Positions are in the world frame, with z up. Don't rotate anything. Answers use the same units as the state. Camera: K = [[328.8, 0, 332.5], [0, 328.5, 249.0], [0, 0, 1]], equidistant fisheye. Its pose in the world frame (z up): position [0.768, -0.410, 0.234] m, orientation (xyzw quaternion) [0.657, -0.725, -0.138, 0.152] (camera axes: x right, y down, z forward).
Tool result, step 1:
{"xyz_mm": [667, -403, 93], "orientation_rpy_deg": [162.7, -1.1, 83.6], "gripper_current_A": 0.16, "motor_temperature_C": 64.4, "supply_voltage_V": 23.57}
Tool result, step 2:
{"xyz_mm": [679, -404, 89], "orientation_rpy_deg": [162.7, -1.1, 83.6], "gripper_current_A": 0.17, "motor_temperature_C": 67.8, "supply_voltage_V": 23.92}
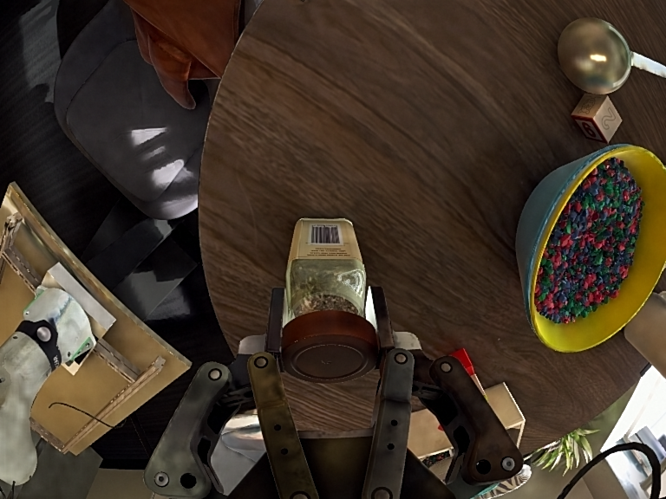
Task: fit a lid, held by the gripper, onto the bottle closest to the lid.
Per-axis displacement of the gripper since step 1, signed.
[12, -1, -4]
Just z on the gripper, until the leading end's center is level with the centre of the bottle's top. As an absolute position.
[679, -404, 77]
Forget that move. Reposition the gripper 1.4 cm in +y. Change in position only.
[0, 14, 0]
